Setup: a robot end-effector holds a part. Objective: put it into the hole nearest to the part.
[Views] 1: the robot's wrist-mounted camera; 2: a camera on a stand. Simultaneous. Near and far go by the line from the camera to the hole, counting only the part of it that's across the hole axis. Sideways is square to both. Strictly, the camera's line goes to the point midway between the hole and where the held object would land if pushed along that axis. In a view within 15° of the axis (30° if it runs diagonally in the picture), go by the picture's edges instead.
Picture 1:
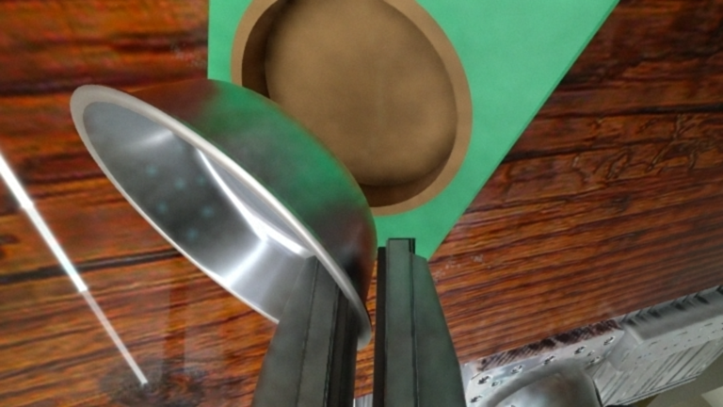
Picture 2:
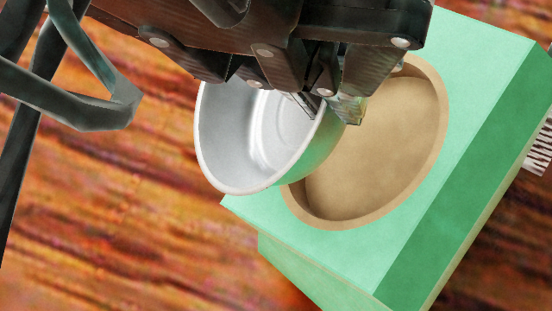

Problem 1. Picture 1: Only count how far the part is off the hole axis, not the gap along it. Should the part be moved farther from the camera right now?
No
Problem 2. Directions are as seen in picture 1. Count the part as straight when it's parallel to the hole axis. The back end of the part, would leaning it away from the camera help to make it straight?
No
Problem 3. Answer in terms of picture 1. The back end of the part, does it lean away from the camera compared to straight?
Yes
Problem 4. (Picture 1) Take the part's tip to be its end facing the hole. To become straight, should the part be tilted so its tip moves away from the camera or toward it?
It should be tilted so its tip moves away from the camera.
